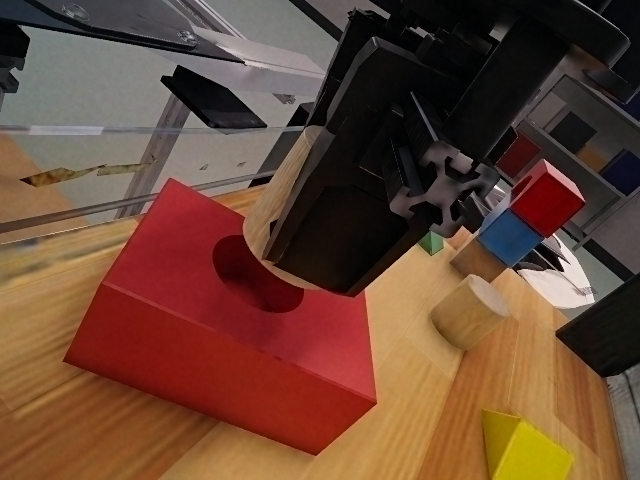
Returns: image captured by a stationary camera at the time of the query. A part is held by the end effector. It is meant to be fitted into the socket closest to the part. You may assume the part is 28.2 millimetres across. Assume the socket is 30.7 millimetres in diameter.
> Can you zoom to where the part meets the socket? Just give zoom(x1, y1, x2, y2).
zoom(90, 190, 380, 480)
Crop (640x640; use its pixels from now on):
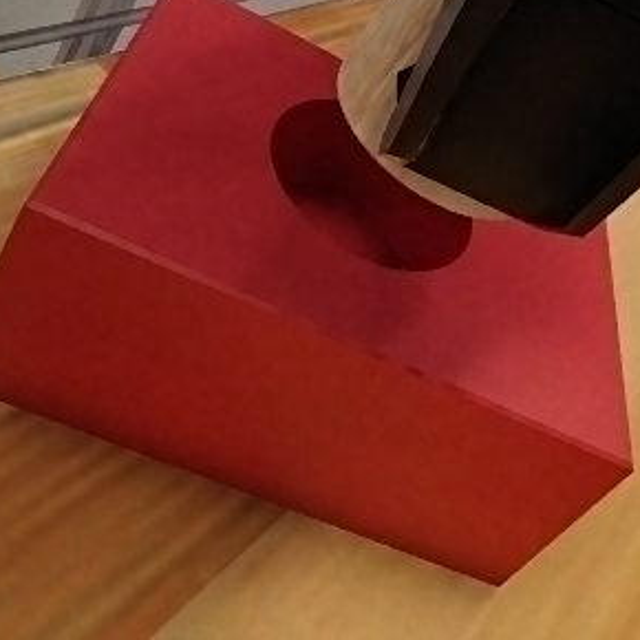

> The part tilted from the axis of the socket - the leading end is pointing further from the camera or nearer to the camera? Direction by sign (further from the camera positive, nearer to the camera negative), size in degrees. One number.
-1

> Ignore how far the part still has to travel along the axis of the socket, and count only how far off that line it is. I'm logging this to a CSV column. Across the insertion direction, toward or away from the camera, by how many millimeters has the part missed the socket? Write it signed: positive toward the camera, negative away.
9
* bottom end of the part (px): (441, 130)
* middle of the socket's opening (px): (375, 180)
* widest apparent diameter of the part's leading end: 238 px
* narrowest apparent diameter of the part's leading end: 122 px
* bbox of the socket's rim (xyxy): [270, 99, 472, 271]
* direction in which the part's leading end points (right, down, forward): [-0.55, 0.69, 0.46]

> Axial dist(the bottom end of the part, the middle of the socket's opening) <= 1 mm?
no
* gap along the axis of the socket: 18 mm
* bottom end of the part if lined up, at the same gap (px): (444, 86)
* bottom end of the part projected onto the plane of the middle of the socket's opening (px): (368, 227)
